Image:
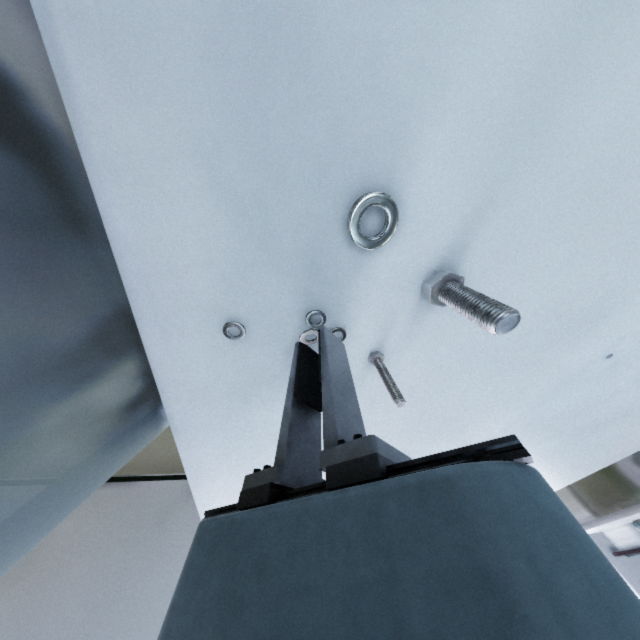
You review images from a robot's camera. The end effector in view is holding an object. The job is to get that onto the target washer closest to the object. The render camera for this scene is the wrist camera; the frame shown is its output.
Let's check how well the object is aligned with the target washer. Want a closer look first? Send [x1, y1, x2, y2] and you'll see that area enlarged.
[260, 290, 360, 390]
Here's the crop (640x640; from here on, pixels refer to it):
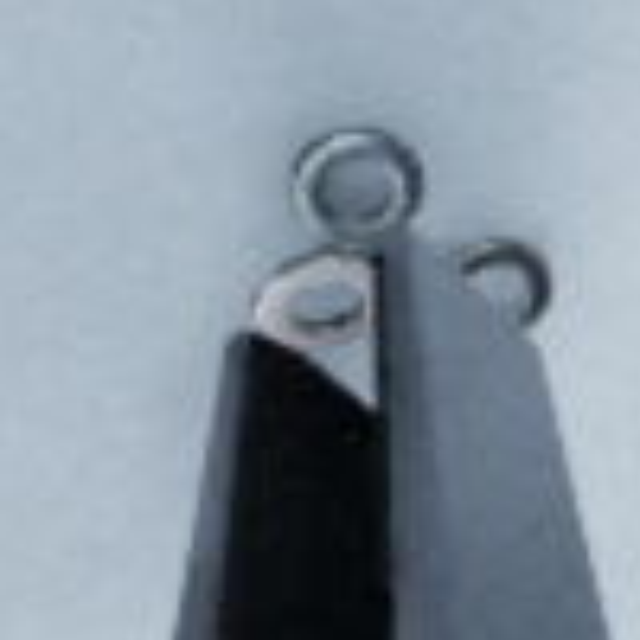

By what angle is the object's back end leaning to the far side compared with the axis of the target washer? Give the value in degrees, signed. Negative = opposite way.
+18

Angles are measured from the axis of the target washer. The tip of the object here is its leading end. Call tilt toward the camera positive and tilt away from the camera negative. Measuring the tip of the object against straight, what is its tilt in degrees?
+18°

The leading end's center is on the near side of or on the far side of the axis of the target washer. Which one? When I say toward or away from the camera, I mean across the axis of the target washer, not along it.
Far side

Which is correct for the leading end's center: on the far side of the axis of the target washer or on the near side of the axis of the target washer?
Far side

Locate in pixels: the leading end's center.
[324, 295]

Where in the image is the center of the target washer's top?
[357, 192]

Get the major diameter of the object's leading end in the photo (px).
147 px

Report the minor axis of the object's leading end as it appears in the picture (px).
87 px

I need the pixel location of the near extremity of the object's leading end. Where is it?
[316, 250]

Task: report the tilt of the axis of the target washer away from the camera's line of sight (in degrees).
32°

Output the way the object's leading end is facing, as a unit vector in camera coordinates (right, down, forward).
[-0.18, -0.74, 0.65]

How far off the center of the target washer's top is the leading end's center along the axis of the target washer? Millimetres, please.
18.5 mm

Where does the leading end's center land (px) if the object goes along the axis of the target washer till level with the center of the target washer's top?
[314, 221]
